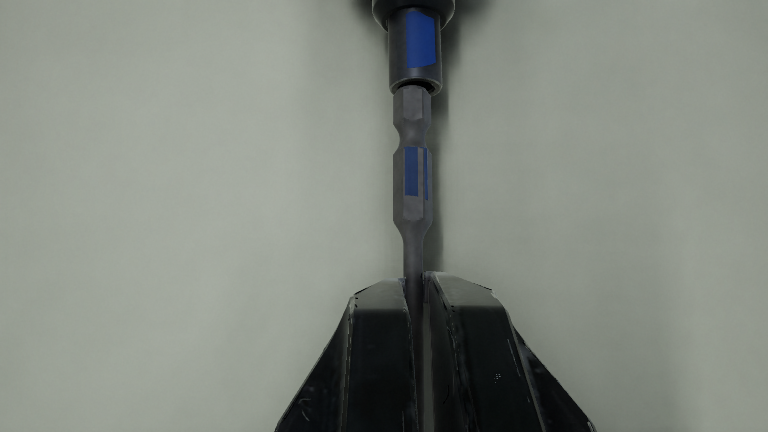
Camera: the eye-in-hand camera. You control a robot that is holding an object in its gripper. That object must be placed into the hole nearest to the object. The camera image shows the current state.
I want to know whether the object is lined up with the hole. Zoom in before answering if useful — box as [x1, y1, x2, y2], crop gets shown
[280, 0, 530, 250]
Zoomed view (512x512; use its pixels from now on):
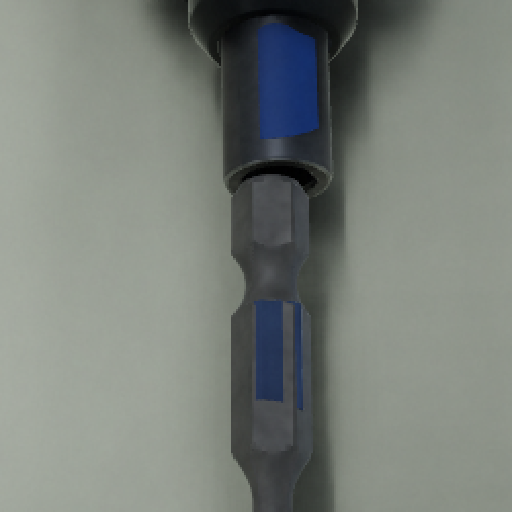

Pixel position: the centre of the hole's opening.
[278, 183]

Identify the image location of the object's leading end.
[270, 186]

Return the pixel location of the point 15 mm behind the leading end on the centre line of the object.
[271, 341]

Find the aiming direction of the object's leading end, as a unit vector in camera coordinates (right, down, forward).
[0.00, -0.97, 0.25]

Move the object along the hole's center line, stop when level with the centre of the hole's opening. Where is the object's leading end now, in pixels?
[269, 169]

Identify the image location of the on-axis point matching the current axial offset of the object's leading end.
[278, 199]

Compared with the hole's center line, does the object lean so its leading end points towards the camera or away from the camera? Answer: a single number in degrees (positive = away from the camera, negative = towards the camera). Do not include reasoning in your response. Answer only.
1.5

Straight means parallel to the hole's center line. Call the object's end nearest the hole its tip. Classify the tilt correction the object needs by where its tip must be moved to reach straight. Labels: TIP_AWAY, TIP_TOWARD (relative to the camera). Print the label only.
TIP_TOWARD

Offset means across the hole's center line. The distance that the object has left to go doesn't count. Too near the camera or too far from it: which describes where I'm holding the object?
Too near the camera.

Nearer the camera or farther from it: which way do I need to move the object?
Farther from it.
